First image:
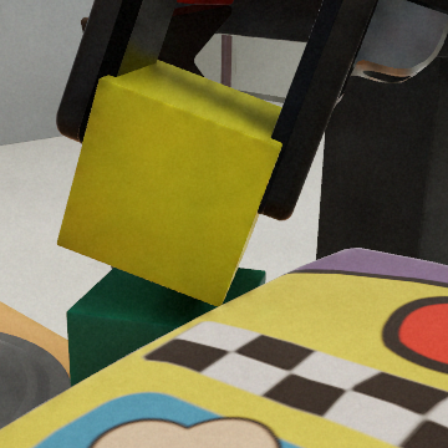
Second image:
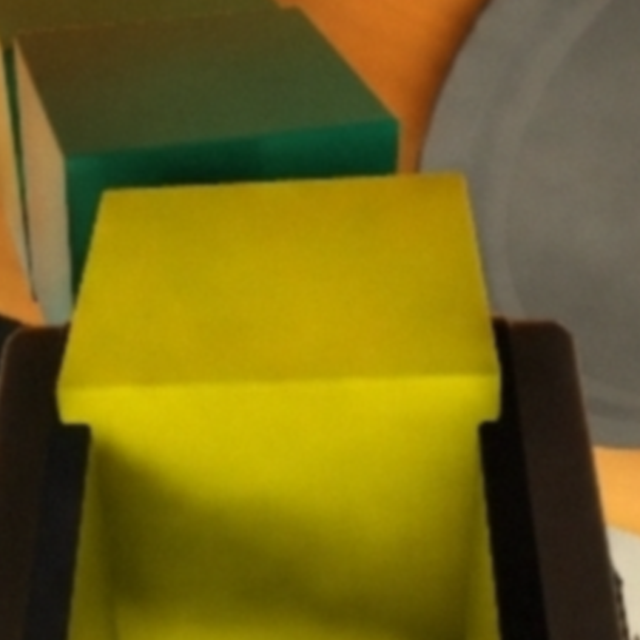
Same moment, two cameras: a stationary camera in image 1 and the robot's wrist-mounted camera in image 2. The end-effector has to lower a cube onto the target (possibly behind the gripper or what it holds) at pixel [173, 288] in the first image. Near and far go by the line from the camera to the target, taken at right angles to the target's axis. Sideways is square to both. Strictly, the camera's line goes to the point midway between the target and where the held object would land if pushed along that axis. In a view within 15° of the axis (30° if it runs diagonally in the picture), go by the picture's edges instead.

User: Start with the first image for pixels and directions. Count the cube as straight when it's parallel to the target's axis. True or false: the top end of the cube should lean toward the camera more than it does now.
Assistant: False
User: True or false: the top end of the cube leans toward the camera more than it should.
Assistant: True
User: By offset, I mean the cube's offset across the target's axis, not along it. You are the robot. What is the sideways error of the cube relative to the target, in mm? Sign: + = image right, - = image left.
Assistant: -2.3 mm
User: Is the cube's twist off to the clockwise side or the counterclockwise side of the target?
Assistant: counterclockwise
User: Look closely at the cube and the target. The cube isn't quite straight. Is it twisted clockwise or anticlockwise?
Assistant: anticlockwise
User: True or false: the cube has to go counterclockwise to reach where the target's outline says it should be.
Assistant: False.
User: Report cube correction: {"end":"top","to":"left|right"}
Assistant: {"end":"top","to":"left"}
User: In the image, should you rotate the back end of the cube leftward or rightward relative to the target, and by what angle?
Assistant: Leftward, 17°
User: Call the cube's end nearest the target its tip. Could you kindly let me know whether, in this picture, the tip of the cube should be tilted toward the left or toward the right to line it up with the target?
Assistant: The tip should be tilted toward the right.
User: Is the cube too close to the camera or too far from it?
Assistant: Too far
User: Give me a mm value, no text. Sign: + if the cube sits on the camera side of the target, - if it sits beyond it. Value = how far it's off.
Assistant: -1.1
